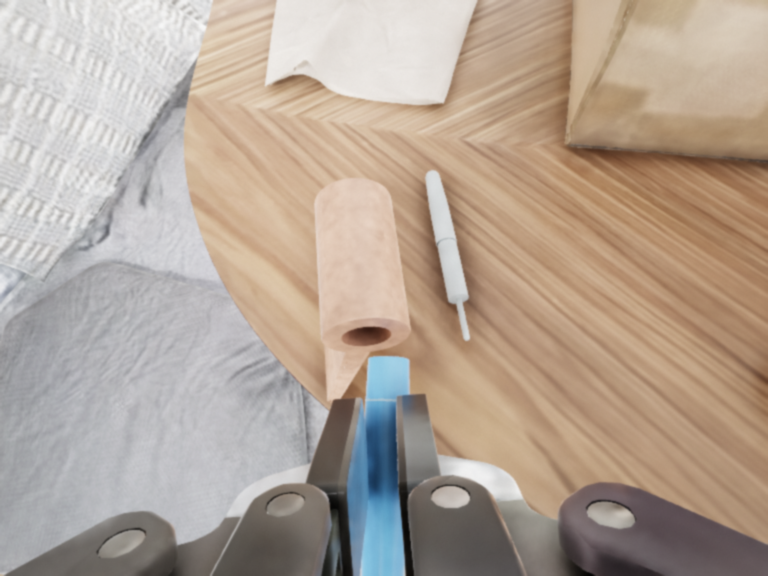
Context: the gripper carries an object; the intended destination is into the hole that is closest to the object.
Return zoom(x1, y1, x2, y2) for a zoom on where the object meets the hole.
zoom(270, 260, 540, 530)
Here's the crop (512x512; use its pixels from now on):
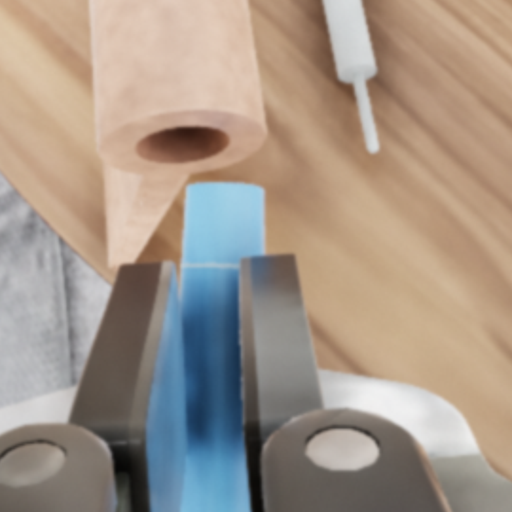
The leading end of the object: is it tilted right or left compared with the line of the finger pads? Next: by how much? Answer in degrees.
Right, 5°
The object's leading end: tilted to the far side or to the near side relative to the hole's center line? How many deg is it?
Near side, 12°
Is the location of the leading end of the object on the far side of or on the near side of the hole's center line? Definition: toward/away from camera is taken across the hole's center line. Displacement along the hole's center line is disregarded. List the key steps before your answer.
Leading end at (225, 187), hole at (182, 145)
Gap along the axis ≈ 7.8 mm
Pushed straight in, it lands at (218, 133)
Its miss has a component of 8.2 px to the near side
Scale that way ≈ 2.77 px/mm
Offset = 8.2 / 2.77 = 3.0 mm
Final answer: Near side
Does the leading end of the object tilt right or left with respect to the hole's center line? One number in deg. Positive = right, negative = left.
8
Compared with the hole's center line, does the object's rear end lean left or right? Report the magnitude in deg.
Left, 8°
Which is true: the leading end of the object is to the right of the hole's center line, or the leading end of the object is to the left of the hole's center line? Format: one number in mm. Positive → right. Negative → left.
5.1
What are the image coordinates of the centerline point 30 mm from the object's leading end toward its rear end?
(218, 432)
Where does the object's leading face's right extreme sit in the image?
(264, 188)
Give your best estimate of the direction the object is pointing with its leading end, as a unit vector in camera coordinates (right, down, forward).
[0.03, -0.96, 0.28]
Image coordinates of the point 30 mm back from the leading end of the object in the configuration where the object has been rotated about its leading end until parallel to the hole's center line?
(254, 432)
